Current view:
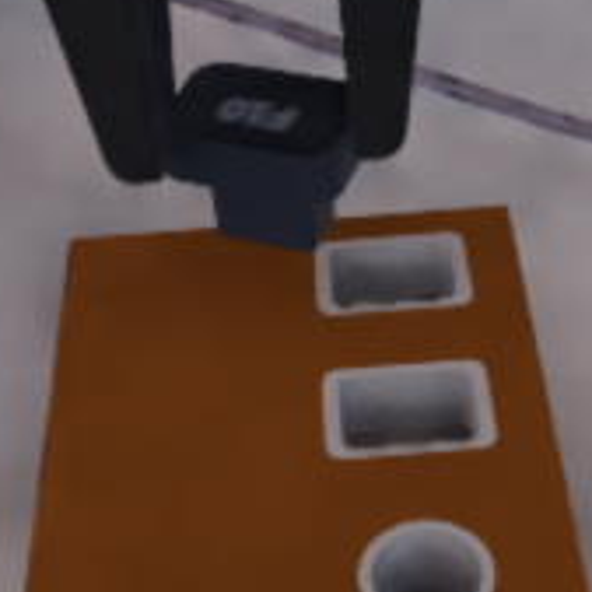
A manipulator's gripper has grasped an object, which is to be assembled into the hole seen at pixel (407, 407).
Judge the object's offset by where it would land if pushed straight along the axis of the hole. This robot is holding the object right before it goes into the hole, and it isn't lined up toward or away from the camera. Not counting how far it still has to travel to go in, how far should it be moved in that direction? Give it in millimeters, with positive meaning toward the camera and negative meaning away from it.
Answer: +1.5 mm
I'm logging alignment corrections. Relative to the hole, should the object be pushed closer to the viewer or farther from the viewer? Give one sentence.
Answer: It should be pushed closer to the viewer.
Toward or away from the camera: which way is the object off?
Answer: Away from the camera
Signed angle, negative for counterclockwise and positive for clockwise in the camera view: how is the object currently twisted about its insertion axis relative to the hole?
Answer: 24°
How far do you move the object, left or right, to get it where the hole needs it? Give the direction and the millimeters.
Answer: 9.6 mm right
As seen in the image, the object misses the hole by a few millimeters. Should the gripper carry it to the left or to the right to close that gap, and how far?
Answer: To the right, 9.6 mm
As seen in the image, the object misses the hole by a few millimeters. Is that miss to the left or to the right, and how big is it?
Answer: To the left, 9.6 mm
